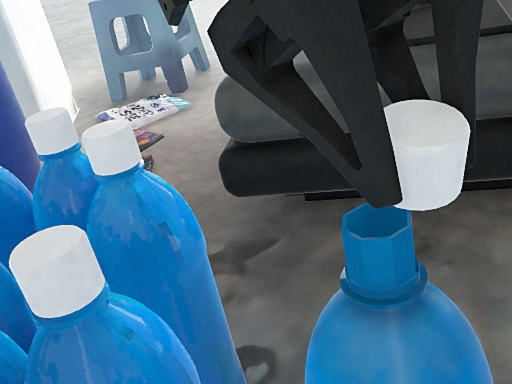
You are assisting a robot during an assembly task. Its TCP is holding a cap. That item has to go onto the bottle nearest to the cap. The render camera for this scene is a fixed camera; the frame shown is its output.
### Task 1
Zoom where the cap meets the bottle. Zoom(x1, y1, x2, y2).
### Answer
zoom(222, 80, 512, 370)
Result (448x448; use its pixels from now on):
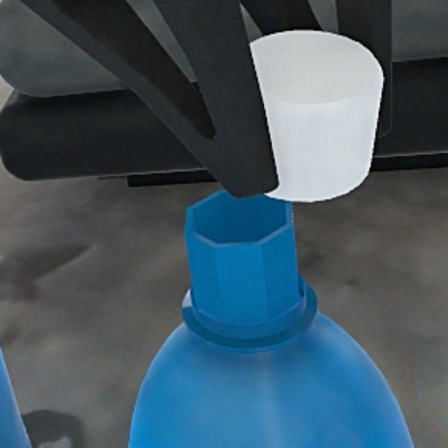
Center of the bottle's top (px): [238, 216]
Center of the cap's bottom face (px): [297, 156]
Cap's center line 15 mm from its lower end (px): [302, 101]
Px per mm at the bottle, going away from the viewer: 2.4
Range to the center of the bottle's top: 19.5 cm
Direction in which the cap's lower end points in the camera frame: [0.11, 0.77, 0.62]
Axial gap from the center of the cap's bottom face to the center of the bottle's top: 10 mm
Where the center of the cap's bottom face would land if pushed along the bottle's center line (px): [300, 192]
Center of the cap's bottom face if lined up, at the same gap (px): [233, 180]
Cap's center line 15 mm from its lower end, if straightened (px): [293, 95]
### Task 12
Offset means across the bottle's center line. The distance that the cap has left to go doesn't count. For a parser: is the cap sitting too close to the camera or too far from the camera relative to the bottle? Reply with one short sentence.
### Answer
It is too far from the camera.
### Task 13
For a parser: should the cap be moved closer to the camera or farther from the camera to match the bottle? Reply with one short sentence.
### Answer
It should be moved closer to the camera.
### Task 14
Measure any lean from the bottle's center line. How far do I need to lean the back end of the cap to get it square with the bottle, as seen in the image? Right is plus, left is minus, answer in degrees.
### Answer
-6.5°
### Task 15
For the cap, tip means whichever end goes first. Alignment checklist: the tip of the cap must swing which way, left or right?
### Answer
right
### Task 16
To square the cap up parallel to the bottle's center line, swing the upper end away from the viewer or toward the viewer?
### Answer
Away
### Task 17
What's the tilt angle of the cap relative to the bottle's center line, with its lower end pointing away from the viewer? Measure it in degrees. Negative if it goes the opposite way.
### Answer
9.6
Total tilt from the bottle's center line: 11.6°
